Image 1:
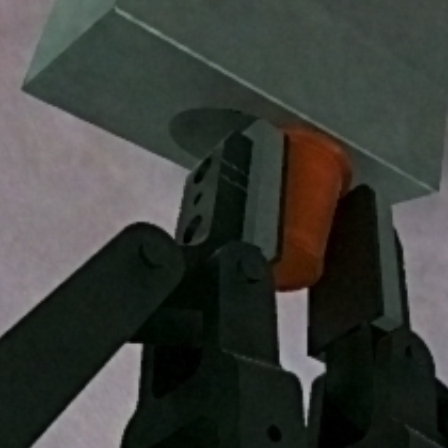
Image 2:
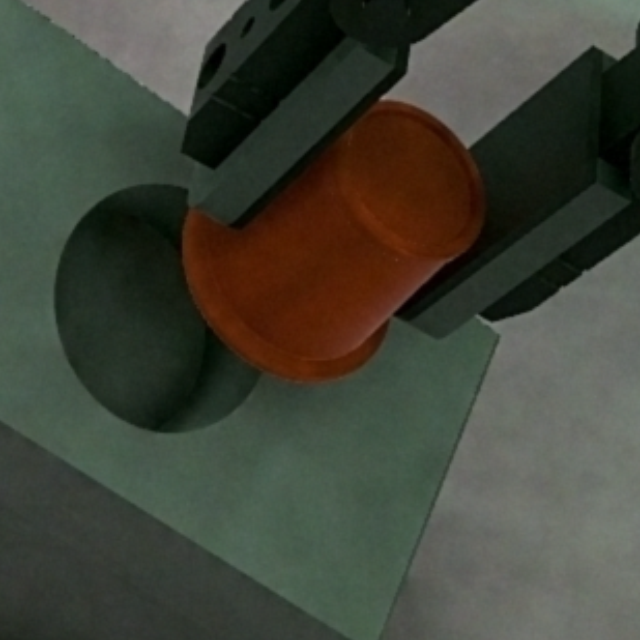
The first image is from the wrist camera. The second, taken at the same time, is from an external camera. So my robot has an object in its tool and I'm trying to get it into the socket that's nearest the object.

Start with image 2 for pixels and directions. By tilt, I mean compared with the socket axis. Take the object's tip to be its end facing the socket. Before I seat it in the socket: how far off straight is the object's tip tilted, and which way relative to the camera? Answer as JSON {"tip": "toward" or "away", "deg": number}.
{"tip": "toward", "deg": 4}
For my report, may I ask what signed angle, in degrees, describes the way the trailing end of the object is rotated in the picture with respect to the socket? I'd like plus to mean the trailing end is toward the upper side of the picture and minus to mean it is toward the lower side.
+15°
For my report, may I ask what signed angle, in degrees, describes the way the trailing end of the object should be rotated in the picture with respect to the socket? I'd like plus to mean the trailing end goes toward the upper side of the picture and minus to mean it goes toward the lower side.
-15°
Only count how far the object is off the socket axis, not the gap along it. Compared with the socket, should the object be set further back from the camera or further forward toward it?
Further forward
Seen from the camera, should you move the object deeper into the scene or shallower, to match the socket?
Shallower
